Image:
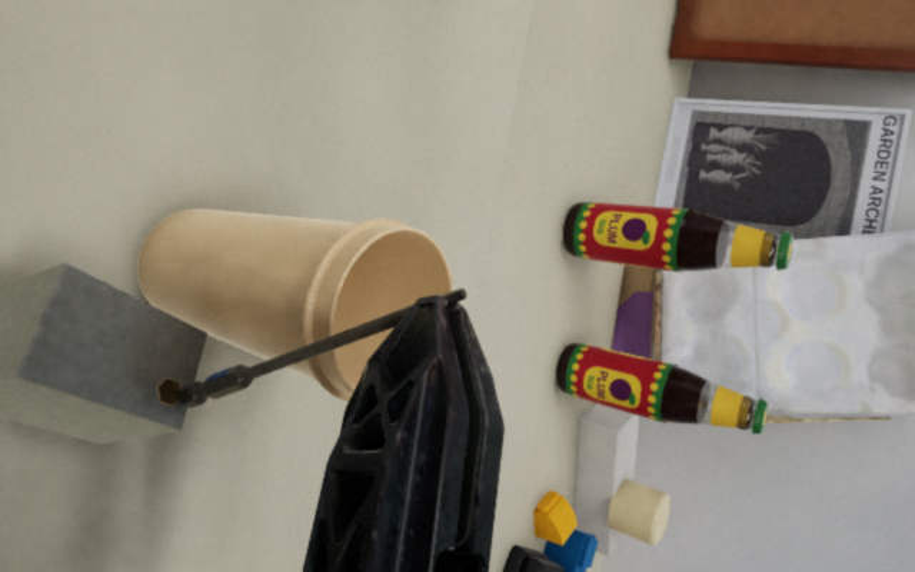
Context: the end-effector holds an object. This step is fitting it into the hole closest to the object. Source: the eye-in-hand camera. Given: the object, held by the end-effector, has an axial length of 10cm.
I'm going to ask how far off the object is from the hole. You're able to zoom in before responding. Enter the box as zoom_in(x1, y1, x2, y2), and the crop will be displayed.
zoom_in(140, 330, 290, 480)
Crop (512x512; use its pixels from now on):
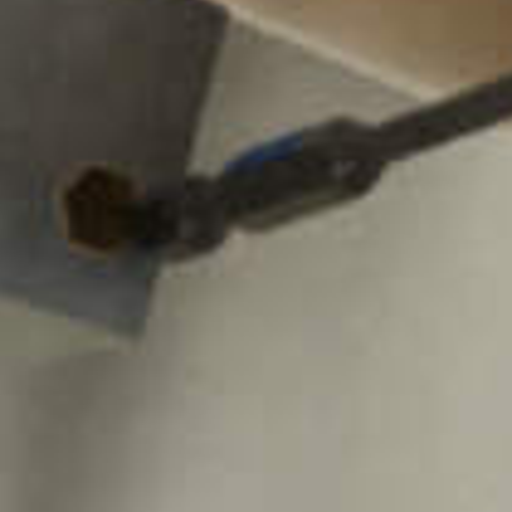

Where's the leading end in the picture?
(158, 228)

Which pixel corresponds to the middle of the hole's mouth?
(102, 209)

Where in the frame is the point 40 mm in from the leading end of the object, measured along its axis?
(477, 108)

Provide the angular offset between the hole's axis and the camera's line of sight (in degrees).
38°

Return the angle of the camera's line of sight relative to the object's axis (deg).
38°

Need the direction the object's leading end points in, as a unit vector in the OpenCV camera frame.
[-0.84, 0.32, 0.43]

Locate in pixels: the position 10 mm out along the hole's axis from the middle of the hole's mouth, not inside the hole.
(181, 193)

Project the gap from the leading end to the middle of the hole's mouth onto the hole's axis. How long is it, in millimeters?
1.6 mm

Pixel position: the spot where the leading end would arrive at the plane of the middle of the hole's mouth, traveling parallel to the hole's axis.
(146, 231)

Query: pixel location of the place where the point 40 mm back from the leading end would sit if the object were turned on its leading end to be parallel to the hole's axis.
(499, 161)

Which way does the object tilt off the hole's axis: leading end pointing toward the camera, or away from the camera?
Away

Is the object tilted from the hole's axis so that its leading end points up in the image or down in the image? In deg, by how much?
Down, 6°

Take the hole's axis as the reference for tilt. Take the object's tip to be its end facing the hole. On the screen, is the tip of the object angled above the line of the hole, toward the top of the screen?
No

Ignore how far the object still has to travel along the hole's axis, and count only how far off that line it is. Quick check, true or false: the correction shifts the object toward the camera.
True

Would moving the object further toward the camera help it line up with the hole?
Yes

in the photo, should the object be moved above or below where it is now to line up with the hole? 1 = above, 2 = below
1

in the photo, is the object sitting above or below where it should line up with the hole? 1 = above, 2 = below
2
